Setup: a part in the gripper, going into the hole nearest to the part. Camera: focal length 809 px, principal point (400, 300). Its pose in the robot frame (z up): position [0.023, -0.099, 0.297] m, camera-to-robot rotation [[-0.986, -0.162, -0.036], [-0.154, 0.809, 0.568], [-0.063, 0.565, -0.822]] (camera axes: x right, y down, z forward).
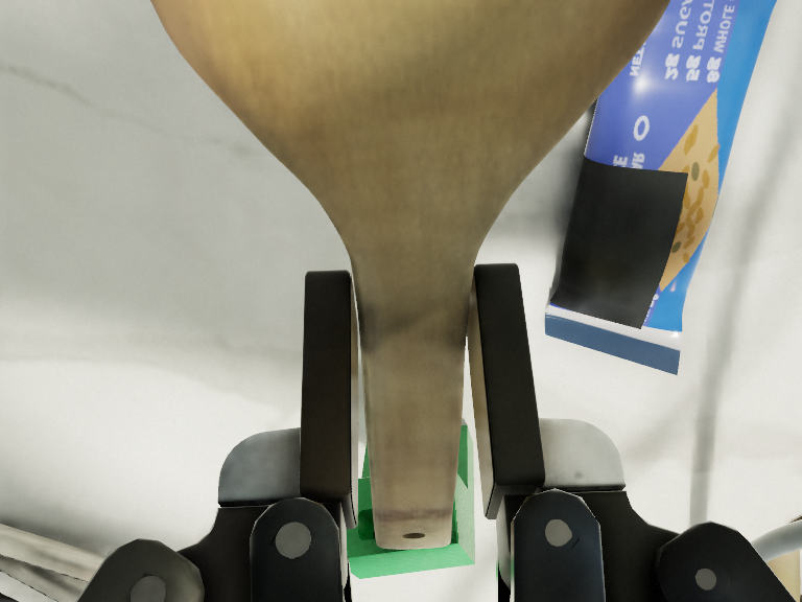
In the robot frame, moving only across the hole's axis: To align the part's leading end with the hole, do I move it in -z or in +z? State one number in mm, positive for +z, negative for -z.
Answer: -6.6
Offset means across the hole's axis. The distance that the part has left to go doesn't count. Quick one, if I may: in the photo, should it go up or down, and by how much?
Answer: Up, 6.8 mm
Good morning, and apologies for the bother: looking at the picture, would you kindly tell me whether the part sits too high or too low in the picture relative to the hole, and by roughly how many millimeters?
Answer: Too low, by 6.8 mm
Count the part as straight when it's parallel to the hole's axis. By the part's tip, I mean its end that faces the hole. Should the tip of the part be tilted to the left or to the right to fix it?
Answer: The tip should be tilted to the right.
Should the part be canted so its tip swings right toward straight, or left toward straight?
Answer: Right
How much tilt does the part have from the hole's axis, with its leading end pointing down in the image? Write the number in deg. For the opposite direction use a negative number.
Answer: -1.6
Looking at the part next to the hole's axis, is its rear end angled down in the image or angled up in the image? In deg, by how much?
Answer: down, 1.6°
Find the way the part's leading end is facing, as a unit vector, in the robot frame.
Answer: [-0.13, 0.90, -0.42]
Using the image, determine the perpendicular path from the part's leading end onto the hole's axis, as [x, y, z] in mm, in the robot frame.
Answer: [7.4, 0.3, -6.6]
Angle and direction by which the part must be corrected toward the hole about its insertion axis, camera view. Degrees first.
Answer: 1.6° counterclockwise
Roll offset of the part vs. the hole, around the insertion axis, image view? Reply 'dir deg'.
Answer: cw 1.6
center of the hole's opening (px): (395, 520)
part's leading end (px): (414, 537)
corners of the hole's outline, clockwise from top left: (357, 510), (432, 499), (434, 530), (358, 541)
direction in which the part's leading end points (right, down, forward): [0.02, 0.51, 0.86]
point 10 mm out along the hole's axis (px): (387, 511)
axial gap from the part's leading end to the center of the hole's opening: 1.1 mm
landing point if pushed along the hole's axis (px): (415, 538)
